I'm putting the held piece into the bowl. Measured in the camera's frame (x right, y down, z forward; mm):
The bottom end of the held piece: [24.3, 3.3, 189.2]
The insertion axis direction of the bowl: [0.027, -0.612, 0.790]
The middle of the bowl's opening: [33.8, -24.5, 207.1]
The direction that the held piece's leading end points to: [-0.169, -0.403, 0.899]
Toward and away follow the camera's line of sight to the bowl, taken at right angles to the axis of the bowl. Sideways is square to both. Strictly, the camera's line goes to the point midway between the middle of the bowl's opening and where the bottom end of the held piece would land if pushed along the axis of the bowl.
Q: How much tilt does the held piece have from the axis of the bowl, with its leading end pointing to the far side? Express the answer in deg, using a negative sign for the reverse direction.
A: 11
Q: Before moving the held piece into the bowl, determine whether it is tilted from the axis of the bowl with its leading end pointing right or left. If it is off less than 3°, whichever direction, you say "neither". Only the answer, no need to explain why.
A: left
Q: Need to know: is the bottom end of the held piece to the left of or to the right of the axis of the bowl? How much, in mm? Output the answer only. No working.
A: 10.8 mm left
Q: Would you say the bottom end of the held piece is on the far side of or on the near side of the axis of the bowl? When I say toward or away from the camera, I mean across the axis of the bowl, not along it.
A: far side
